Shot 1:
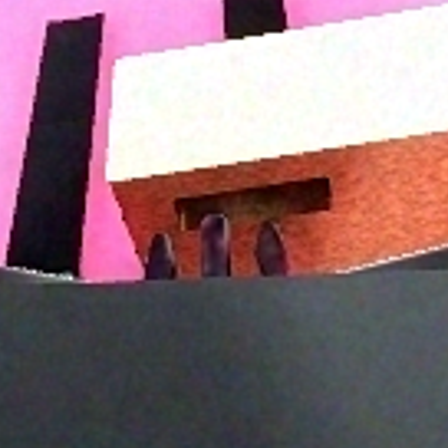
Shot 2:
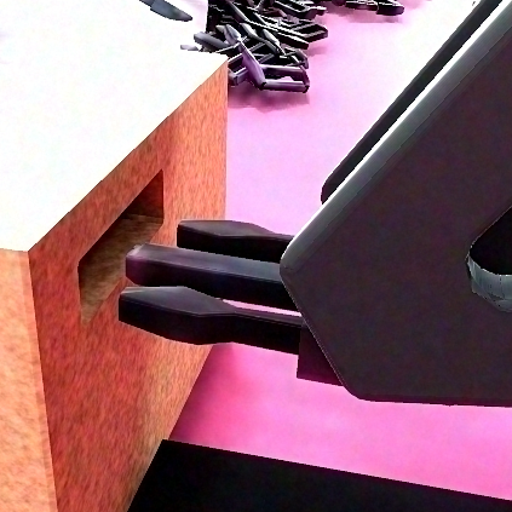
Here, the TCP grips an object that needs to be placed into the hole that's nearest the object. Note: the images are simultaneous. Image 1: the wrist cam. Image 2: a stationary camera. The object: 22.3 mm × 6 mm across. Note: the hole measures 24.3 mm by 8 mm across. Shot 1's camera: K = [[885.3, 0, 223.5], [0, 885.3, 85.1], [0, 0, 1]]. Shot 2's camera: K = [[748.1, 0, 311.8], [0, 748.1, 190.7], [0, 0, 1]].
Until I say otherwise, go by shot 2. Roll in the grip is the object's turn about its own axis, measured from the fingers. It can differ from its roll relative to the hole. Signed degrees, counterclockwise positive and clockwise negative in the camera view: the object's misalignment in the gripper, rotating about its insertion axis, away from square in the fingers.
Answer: 6°

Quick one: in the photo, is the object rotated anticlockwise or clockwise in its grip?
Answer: It's rotated anticlockwise in its grip.

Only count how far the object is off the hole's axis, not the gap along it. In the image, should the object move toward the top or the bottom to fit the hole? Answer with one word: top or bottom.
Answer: top

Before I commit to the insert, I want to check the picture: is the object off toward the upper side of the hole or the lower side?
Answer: It's off toward the lower side in the picture.

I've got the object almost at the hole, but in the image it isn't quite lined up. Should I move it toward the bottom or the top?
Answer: top

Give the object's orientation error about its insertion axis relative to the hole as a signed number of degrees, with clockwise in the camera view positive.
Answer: 3°

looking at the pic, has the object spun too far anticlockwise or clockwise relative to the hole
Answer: clockwise

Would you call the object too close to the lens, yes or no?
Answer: Yes

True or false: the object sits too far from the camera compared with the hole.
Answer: False
